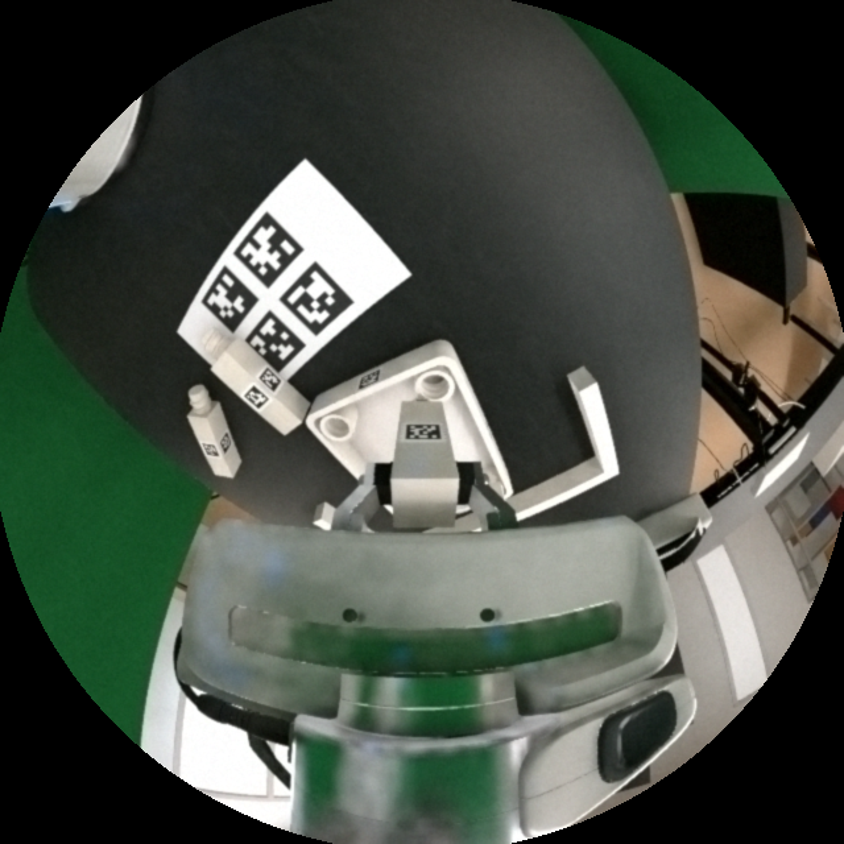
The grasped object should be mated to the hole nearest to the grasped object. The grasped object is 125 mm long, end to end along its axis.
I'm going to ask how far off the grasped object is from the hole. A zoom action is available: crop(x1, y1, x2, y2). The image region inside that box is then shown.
crop(360, 340, 550, 530)
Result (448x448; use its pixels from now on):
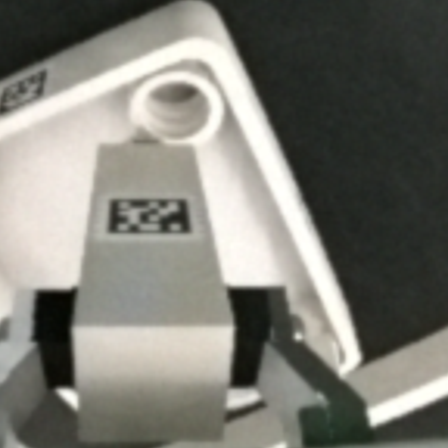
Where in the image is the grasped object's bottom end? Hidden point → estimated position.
(145, 158)
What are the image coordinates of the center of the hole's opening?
(175, 111)
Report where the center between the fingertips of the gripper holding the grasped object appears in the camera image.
(150, 303)
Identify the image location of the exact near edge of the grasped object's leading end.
(143, 131)
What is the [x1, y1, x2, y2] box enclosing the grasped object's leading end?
[116, 131, 173, 184]
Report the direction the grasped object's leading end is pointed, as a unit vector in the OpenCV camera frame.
[-0.01, -0.40, 0.92]
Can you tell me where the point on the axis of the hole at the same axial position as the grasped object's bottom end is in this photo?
(176, 119)
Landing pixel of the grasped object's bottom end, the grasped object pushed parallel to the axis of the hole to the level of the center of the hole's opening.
(144, 150)
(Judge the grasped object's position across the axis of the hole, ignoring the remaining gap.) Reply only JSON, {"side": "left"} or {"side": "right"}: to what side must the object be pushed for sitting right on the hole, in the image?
{"side": "right"}
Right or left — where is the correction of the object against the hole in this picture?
Right
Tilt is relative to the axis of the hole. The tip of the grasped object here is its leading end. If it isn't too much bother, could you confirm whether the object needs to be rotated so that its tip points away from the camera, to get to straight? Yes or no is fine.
No
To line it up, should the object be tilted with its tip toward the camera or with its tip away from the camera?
Tilt it 16° with its tip toward the camera.
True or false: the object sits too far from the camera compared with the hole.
True
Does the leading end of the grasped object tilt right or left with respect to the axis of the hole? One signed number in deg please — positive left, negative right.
+1
